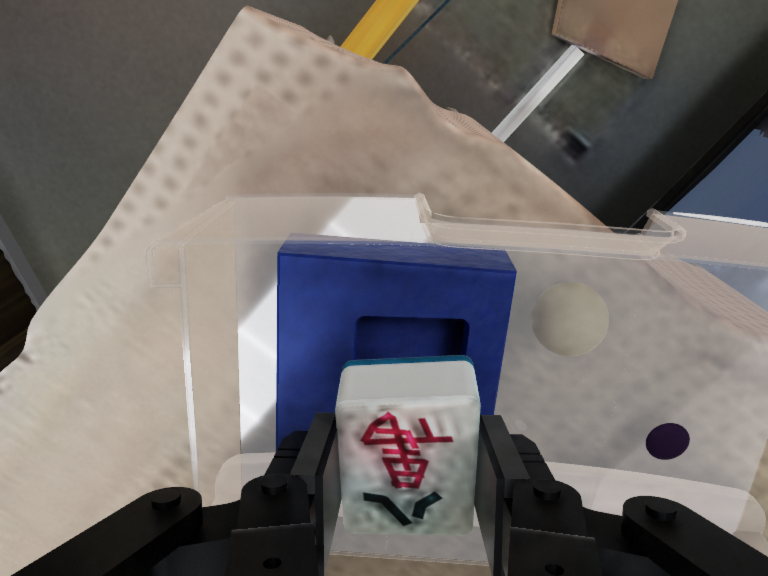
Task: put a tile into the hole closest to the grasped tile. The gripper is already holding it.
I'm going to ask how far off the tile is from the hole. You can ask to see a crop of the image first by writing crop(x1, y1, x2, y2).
crop(280, 240, 600, 560)
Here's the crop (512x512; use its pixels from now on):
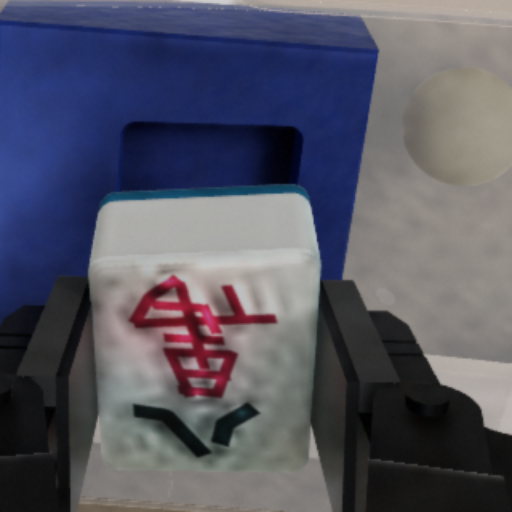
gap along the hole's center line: 26.2 mm
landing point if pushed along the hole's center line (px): (203, 215)
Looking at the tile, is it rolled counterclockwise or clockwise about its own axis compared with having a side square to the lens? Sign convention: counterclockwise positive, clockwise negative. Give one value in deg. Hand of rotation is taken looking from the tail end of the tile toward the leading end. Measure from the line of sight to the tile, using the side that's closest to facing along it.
0
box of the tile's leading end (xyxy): [98, 181, 309, 389]
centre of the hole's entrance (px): (203, 225)
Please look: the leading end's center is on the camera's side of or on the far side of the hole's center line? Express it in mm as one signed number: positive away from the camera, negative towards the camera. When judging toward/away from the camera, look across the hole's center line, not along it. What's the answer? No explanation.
-2.2
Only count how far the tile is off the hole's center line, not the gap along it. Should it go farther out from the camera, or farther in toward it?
Farther out from the camera, 2.2 mm.
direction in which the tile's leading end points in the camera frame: [0.03, -0.45, 0.89]
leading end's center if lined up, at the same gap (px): (203, 302)
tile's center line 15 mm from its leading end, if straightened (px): (204, 345)
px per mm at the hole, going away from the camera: 4.5
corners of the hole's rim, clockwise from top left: (121, 113), (305, 128), (278, 329), (109, 315)
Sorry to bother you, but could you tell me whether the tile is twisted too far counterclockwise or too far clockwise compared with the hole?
Counterclockwise
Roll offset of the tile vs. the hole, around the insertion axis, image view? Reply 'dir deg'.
ccw 5
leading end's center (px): (204, 291)
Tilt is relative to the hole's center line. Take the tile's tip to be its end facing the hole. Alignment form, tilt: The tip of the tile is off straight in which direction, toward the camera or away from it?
The tip is off straight by 6° toward the camera.
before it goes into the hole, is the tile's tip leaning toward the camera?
yes
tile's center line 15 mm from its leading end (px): (204, 353)
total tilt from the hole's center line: 6°
